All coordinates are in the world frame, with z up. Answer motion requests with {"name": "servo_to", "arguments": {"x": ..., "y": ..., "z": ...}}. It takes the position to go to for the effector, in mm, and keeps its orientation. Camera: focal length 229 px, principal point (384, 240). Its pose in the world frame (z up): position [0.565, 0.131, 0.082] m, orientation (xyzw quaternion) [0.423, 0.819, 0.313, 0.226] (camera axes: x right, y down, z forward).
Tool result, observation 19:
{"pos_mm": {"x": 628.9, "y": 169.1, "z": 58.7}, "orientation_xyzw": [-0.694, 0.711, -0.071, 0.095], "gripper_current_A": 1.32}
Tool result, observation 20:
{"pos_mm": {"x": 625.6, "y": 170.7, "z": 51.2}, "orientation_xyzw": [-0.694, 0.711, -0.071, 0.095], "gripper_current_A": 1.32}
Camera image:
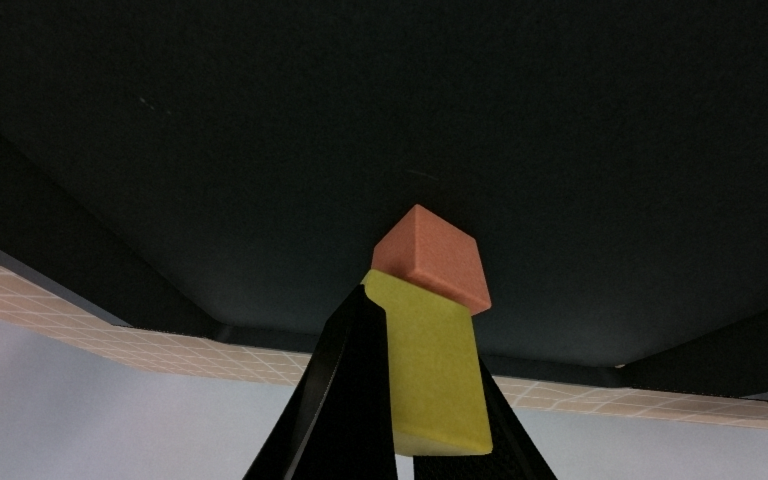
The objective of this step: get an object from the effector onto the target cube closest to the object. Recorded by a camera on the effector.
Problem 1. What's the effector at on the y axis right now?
170.7
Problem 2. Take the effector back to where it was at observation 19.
{"name": "servo_to", "arguments": {"x": 628.9, "y": 169.1, "z": 58.7}}
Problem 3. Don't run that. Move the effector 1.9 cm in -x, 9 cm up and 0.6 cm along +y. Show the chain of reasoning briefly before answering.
Now at {"x": 625.6, "y": 170.7, "z": 51.2}
Move by {"x": -19.0, "y": 6.0, "z": 90.0}
x: 625.6 - 19.0 = 606.6
y: 170.7 + 6.0 = 176.7
z: 51.2 + 90.0 = 141.2
So: {"name": "servo_to", "arguments": {"x": 606.6, "y": 176.7, "z": 141.2}}
